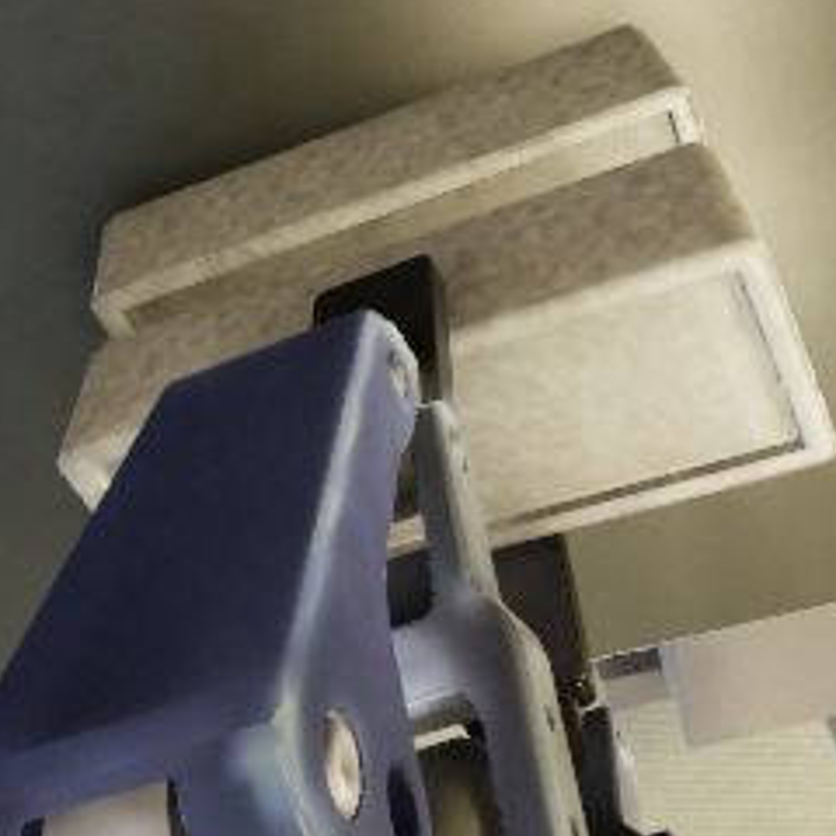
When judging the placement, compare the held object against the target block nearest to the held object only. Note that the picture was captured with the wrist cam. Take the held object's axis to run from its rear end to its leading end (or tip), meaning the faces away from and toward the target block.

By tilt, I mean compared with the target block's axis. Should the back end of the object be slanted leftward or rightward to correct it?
It should be slanted rightward.

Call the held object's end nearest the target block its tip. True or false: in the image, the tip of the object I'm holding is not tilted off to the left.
True

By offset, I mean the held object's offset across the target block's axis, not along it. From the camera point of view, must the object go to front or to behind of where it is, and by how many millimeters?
To front, 2.8 mm

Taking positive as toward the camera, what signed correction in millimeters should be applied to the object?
+2.8 mm

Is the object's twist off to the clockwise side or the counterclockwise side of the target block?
counterclockwise
